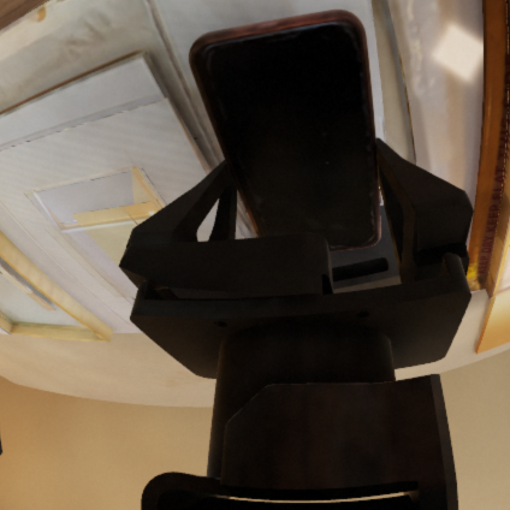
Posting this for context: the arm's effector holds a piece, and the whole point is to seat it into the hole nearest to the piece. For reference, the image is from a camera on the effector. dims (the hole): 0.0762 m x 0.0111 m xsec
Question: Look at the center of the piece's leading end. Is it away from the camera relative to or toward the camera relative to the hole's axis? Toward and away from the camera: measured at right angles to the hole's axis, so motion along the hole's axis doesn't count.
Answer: away
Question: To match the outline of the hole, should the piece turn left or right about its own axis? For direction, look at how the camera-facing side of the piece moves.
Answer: right
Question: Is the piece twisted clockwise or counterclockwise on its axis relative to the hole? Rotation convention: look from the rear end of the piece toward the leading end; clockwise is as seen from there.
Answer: clockwise
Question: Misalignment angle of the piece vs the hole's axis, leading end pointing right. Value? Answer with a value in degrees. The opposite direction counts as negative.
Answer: -5
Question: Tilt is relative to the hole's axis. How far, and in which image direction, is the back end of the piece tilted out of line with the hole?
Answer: 5° to the right
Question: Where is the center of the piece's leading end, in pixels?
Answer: [323, 248]
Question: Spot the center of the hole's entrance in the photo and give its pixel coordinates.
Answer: [331, 275]
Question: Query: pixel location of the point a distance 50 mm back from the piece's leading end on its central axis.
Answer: [310, 197]
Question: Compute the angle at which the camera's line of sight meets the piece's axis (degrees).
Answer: 35°
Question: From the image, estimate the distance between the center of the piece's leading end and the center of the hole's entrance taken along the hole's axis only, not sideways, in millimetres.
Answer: 20 mm
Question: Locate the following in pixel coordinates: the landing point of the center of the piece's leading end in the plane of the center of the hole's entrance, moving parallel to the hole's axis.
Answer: [329, 264]
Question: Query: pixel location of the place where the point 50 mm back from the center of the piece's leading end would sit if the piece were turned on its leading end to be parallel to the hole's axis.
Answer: [303, 199]
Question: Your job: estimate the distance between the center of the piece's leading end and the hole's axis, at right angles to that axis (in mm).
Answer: 9 mm
